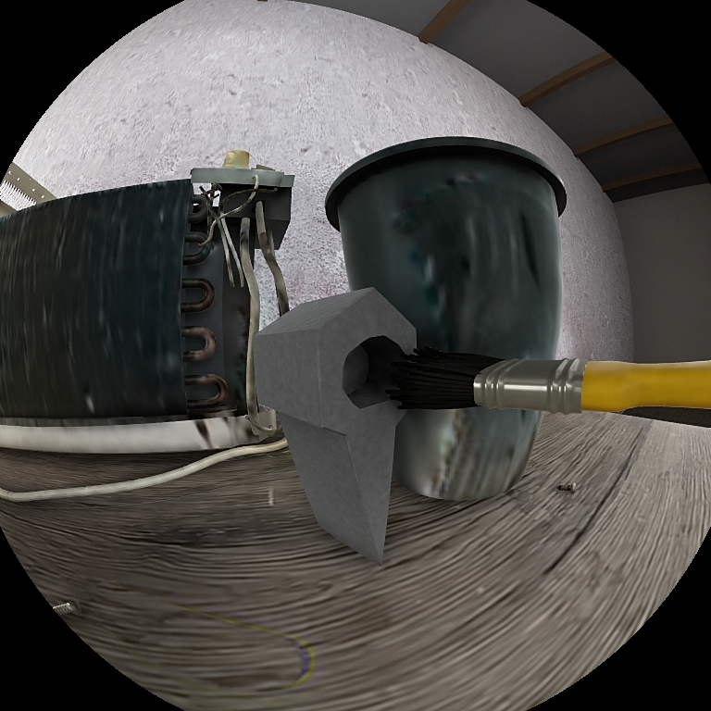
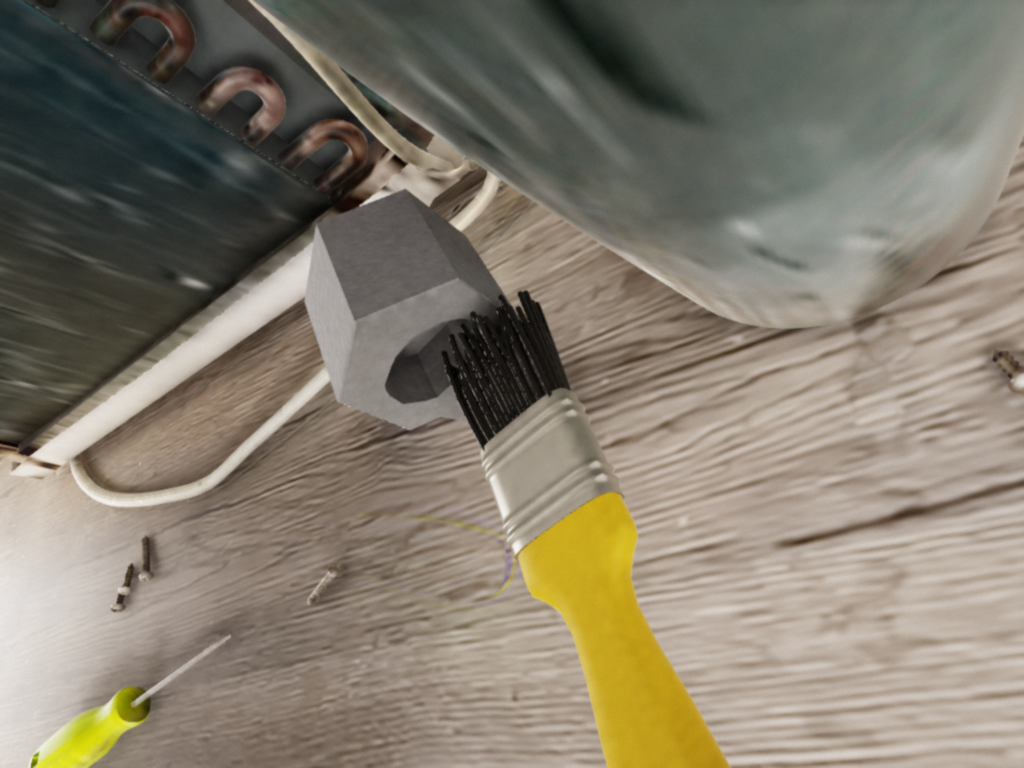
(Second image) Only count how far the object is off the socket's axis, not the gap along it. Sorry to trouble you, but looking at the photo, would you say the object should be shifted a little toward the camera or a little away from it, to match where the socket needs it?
away
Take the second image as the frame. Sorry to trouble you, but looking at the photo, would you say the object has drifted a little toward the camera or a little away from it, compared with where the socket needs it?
toward
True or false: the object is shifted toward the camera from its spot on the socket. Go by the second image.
True
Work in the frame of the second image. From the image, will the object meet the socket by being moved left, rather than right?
Yes
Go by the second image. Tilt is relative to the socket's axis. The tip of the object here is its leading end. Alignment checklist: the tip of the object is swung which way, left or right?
right
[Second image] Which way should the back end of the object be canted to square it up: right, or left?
It should be canted right.
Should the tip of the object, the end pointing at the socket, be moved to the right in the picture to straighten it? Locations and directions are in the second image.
No
